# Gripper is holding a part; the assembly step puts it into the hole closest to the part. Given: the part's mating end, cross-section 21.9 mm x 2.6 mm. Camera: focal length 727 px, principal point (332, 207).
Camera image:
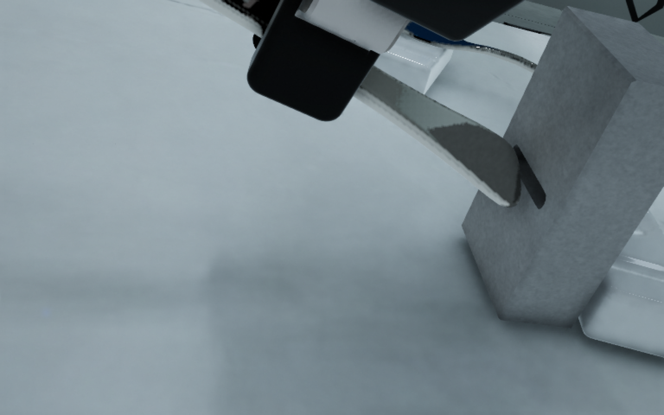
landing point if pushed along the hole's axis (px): (528, 183)
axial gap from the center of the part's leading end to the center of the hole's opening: 2.7 mm
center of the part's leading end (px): (518, 181)
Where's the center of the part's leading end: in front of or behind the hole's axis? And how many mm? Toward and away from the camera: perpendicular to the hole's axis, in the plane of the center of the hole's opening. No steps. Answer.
1.3 mm in front
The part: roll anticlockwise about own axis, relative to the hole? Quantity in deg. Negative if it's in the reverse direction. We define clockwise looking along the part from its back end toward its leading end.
-17
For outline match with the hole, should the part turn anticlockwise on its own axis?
yes
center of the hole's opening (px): (527, 175)
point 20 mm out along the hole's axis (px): (452, 162)
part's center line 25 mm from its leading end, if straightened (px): (423, 165)
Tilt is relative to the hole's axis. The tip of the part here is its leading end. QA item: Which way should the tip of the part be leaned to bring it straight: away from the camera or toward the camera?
The tip should be leaned 6° toward the camera.
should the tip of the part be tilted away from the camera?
no
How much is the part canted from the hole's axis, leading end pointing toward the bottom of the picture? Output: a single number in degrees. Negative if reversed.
19
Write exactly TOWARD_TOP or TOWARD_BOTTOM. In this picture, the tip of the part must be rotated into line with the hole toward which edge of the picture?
TOWARD_TOP
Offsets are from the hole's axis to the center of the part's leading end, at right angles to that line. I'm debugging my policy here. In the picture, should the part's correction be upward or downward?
Upward
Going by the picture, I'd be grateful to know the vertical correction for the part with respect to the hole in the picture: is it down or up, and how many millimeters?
Up, 1.9 mm
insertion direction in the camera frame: [0.96, 0.14, 0.25]
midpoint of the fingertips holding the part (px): (290, 76)
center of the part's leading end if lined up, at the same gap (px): (517, 173)
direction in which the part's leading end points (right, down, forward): [0.82, 0.44, 0.35]
